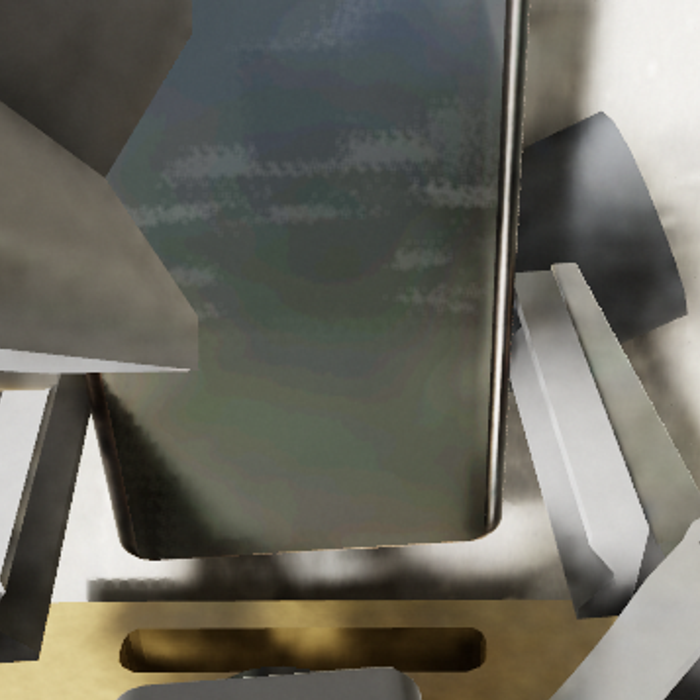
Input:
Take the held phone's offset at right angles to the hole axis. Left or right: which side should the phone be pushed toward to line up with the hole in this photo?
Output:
left

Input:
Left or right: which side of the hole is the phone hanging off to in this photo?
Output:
right

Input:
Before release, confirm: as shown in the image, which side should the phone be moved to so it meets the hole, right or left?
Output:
Left

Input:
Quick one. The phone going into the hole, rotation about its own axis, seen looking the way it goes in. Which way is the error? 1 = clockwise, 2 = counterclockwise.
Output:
2

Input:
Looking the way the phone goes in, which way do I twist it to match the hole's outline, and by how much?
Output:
Clockwise, 5°

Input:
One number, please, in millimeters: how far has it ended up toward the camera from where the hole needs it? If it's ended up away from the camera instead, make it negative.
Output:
-2.6 mm
